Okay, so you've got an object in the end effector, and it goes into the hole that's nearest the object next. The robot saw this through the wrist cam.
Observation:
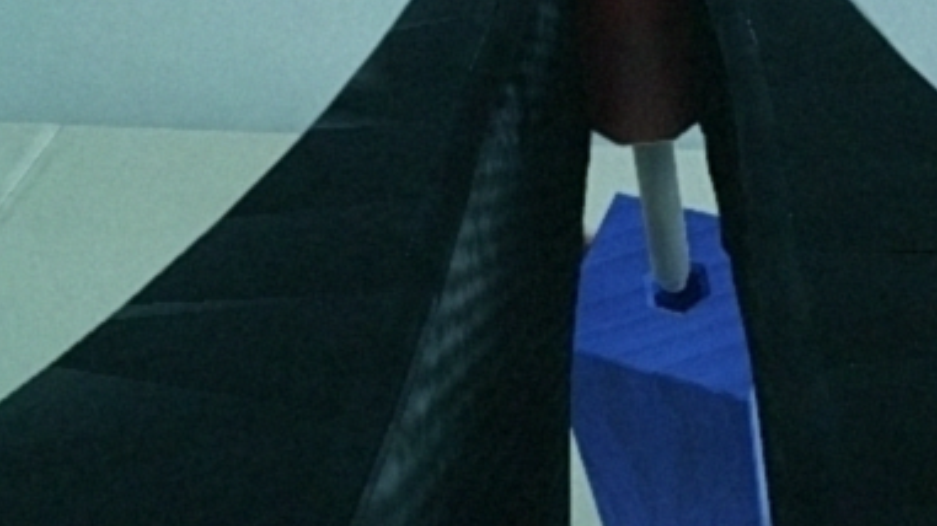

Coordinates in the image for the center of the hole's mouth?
(677, 285)

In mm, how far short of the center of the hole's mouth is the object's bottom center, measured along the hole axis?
4.8 mm

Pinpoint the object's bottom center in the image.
(673, 286)

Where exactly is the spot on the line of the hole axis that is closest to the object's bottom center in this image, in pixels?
(673, 260)

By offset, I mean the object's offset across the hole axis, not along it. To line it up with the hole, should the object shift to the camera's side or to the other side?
the other side

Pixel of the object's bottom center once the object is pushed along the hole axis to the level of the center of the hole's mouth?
(678, 311)

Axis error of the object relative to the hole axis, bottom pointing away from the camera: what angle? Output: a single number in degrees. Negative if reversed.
-9

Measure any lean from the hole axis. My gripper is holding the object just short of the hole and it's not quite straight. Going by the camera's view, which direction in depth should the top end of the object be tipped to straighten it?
Toward the camera

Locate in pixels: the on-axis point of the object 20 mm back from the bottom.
(652, 141)
